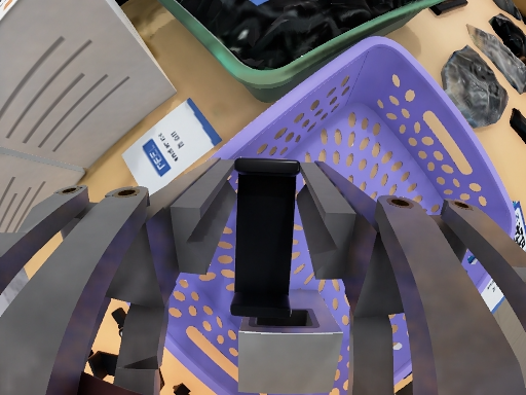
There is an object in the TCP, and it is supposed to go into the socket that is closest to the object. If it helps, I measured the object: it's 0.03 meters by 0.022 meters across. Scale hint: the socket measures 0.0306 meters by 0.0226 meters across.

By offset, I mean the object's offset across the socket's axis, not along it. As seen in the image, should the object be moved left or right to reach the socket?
Right
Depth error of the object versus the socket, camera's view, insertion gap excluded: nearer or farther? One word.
nearer
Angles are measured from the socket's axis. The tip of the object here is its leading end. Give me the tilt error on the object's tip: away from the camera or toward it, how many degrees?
Away from the camera, 5°
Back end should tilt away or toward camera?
away
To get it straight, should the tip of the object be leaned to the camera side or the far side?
Lean it 5° to the camera side.
